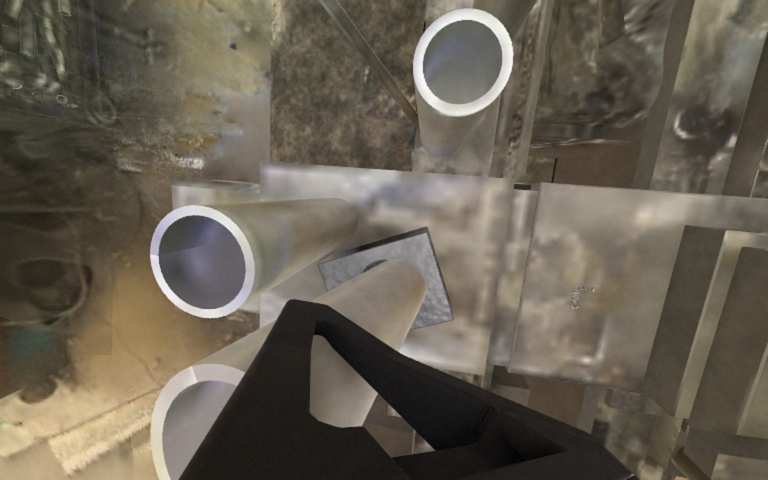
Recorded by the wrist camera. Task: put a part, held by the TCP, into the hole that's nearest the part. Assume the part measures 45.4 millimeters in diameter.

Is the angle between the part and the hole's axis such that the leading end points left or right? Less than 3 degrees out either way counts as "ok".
right

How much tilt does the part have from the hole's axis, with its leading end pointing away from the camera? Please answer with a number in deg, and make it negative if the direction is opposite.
2

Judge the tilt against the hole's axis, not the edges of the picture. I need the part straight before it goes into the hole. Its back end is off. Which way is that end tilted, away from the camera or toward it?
Toward the camera.

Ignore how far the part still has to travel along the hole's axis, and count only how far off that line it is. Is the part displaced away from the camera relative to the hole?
No

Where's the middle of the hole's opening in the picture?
(385, 286)

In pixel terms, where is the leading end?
(396, 287)

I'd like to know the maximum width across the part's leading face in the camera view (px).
59 px

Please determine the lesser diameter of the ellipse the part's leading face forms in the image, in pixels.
55 px

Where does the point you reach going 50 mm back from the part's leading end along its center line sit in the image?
(378, 307)

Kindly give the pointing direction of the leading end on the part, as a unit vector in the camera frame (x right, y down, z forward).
[0.27, -0.07, 0.96]

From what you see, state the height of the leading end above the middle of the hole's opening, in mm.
13 mm

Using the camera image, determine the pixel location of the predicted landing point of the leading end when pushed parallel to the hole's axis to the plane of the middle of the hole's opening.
(398, 282)
